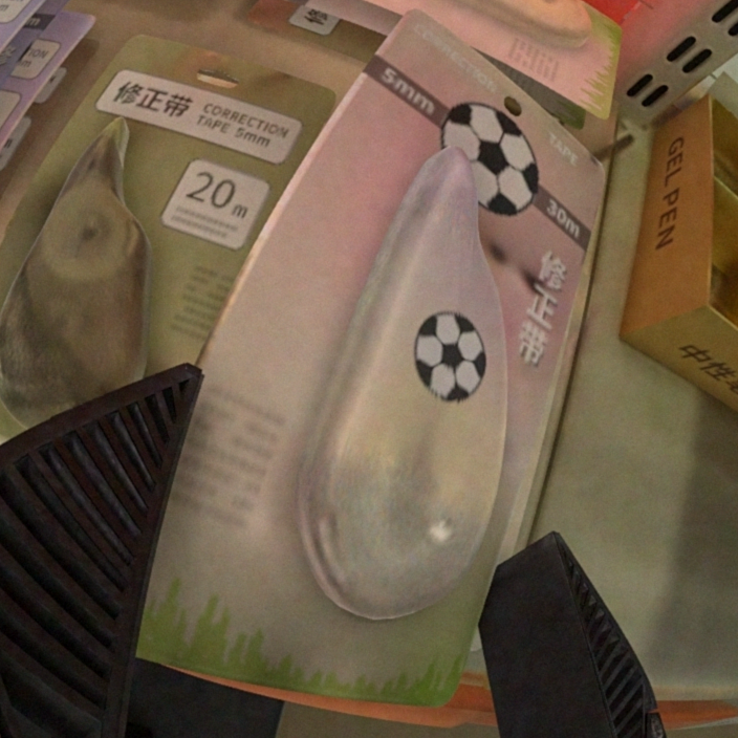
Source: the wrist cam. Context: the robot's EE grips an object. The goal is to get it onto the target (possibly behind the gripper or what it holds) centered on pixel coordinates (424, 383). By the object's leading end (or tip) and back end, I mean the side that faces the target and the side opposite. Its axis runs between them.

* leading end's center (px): [427, 319]
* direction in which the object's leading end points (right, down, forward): [-0.58, 0.05, 0.81]
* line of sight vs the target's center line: 20°
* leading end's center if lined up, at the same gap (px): [492, 351]
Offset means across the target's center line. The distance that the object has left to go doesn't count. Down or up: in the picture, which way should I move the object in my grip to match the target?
down
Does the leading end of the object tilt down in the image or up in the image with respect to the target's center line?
up
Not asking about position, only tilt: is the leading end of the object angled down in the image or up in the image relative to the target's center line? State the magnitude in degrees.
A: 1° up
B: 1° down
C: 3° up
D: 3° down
C
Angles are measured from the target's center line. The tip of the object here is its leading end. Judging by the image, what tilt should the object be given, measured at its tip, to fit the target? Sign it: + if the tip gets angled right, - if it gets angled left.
17°
